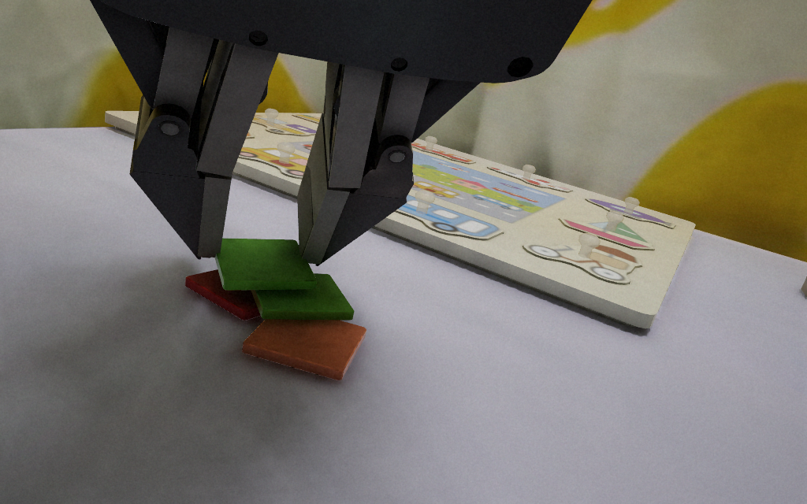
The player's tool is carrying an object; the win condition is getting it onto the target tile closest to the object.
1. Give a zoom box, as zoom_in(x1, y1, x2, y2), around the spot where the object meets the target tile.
zoom_in(130, 150, 440, 460)
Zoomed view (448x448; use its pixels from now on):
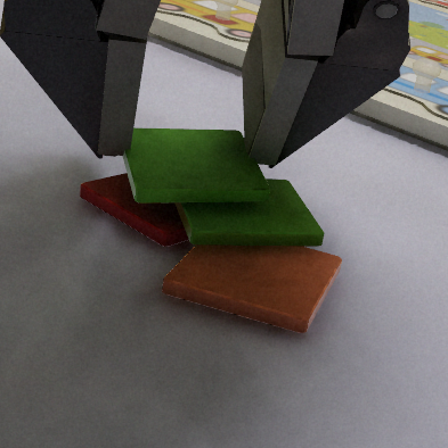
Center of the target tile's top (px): (245, 202)
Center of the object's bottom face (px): (191, 170)
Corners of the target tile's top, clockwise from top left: (169, 173), (289, 178), (326, 233), (192, 231)
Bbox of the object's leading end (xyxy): [117, 139, 269, 204]
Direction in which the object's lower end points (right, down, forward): [-0.21, 0.88, 0.42]
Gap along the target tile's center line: 2.6 mm
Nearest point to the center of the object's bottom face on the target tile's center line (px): (247, 190)
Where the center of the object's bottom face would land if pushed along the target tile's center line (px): (189, 181)
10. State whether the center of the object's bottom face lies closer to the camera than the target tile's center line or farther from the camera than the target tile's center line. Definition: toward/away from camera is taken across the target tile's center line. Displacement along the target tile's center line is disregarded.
Farther
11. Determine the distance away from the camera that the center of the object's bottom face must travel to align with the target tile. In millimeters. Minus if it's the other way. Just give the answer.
-6.3
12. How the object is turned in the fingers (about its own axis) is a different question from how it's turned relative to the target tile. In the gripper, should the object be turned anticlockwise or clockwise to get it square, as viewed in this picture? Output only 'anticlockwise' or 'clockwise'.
clockwise
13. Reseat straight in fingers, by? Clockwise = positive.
+7°
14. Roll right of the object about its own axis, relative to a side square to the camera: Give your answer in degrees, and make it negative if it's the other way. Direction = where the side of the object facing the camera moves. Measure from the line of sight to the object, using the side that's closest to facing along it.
+14
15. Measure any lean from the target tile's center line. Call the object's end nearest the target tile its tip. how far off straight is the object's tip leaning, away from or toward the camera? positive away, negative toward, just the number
+6°
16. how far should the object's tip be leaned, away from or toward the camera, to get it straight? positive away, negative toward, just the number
-6°
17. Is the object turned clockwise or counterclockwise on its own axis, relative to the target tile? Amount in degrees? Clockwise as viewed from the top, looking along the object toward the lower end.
1° counterclockwise
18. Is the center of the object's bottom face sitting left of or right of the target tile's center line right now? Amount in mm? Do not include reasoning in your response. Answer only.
11.5 mm left
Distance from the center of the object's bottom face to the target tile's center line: 13.1 mm
